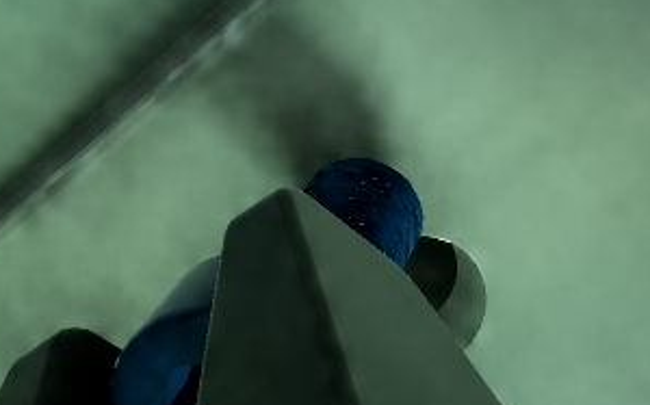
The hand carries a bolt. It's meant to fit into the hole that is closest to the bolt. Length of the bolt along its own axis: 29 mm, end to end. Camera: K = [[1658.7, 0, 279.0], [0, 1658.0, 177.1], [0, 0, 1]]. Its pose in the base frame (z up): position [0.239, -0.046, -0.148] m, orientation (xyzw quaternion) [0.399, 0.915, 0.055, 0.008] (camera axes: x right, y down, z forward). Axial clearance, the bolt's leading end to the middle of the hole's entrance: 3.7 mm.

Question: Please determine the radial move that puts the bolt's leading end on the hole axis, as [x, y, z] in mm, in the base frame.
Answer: [2.0, 7.7, 0.0]
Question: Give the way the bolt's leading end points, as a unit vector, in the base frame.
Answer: [-0.42, 0.06, -0.91]
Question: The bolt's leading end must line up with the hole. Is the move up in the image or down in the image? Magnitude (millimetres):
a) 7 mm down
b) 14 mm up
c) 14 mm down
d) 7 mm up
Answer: a
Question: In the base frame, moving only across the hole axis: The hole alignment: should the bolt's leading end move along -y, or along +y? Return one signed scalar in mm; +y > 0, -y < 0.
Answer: 8
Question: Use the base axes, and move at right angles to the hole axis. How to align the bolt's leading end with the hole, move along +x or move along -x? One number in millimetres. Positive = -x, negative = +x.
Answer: -2
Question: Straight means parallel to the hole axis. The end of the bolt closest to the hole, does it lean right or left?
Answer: It leans right.
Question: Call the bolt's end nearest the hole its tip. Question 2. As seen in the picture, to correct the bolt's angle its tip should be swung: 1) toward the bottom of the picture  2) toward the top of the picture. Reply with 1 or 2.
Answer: 1
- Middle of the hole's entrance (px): [420, 301]
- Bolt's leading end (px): [363, 212]
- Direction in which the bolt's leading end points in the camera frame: [0.30, -0.36, 0.88]
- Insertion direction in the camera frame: [-0.03, -0.11, 0.99]
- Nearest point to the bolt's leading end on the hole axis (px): [426, 311]
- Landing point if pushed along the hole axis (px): [359, 205]
